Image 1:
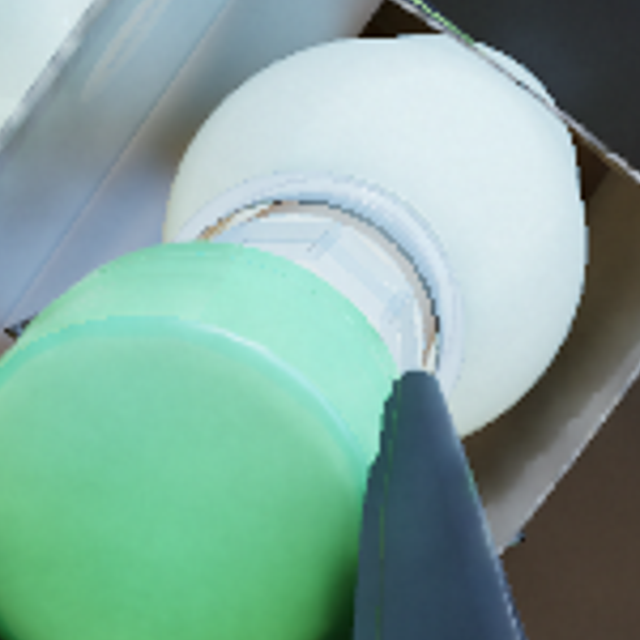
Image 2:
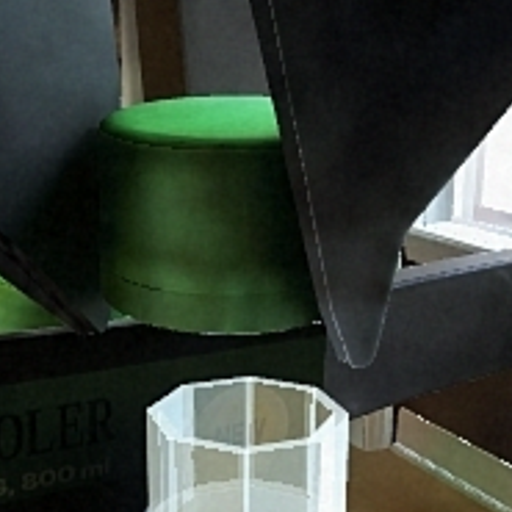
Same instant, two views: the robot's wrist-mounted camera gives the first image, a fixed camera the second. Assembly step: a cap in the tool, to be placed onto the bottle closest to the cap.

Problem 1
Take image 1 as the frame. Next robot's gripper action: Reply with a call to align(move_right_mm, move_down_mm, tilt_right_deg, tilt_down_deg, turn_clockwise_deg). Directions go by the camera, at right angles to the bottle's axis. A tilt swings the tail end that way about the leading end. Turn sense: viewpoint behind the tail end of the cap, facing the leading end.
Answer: align(1.1, -1.1, -2, -5, 0)
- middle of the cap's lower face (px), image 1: [210, 434]
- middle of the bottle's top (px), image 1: [265, 374]
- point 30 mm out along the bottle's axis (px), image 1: [165, 488]
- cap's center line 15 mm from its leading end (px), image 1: [161, 520]
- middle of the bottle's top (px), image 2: [246, 411]
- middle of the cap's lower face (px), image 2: [232, 284]
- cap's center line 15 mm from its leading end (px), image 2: [231, 133]
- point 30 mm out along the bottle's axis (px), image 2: [247, 116]
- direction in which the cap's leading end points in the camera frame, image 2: [0.00, 0.94, 0.35]
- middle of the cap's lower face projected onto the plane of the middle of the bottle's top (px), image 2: [232, 413]
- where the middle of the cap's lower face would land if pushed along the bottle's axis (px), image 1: [250, 388]

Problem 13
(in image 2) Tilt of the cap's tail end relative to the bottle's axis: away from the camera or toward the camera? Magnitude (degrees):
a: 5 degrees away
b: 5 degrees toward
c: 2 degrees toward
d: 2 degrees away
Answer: b

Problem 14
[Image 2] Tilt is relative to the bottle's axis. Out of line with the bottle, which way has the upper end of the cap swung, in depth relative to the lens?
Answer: Toward the lens
